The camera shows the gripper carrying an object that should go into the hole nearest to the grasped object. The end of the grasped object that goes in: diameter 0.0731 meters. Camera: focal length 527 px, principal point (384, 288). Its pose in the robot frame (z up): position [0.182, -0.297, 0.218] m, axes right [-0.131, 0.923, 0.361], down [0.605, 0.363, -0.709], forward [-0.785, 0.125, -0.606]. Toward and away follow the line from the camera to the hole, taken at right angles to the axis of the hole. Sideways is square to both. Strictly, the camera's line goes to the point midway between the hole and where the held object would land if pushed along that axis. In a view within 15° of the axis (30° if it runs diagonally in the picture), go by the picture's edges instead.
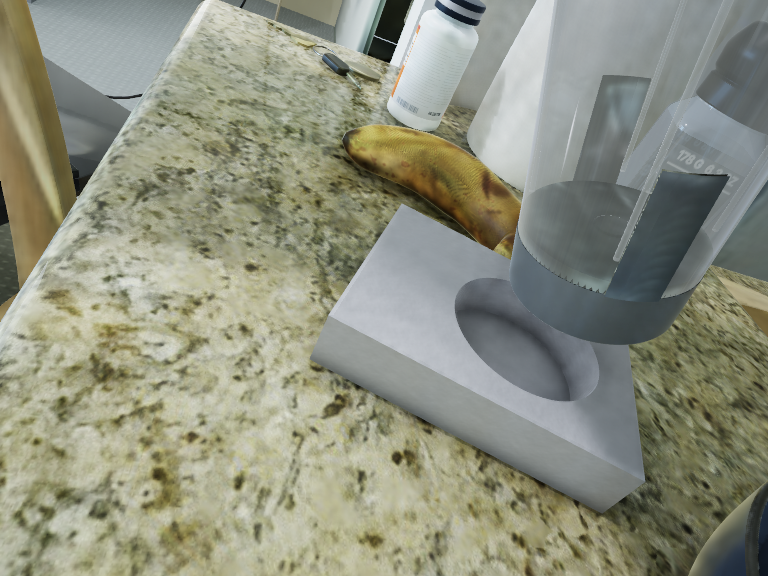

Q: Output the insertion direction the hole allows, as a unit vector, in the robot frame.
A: [0.00, 0.00, -1.00]
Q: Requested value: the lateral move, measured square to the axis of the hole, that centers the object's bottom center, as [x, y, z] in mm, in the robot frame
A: [1.3, -10.1, 0.0]
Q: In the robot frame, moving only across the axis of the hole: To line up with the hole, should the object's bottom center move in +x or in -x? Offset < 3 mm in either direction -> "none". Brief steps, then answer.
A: Move right ≈ -8.2 mm, along [0.49, 0.87, 0.00]
Move away from the camera ≈ -6.0 mm, along [-0.87, 0.49, 0.00]
x: -8.2 × 0.49 + -6.0 × -0.87 = 1.2 mm
Answer: none
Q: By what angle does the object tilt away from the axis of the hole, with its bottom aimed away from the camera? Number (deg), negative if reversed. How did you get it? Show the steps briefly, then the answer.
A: If it were straight, the object would be seen about 64° from end-on
It's seen about 53° from end-on
Its back end leans 64 - 53 = 11° toward the camera, so its bottom points away from the camera
Answer: 11
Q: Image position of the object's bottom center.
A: (589, 287)
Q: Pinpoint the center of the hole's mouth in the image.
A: (527, 333)
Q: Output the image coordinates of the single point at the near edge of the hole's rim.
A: (494, 371)
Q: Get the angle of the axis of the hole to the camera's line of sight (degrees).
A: 57°
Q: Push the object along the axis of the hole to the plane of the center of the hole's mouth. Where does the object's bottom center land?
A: (546, 339)
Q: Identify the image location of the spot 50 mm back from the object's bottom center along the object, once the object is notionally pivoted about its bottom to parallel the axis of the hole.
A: (667, 194)
